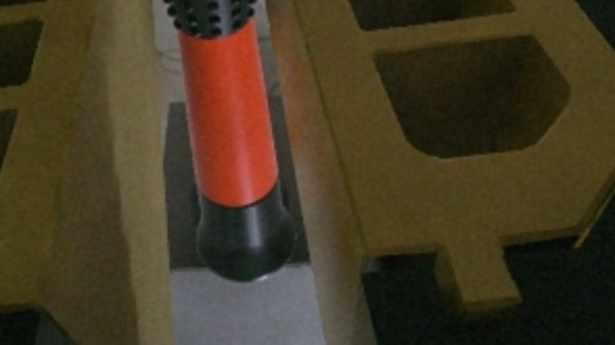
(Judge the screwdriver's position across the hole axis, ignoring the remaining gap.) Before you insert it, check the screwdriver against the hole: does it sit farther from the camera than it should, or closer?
Closer
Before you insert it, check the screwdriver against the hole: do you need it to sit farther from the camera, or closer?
Farther
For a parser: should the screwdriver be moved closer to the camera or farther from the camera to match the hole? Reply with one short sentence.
It should be moved farther from the camera.
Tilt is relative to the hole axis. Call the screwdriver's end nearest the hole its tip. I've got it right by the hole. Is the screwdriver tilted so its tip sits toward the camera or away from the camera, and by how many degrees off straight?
Tip away from the camera, 3°
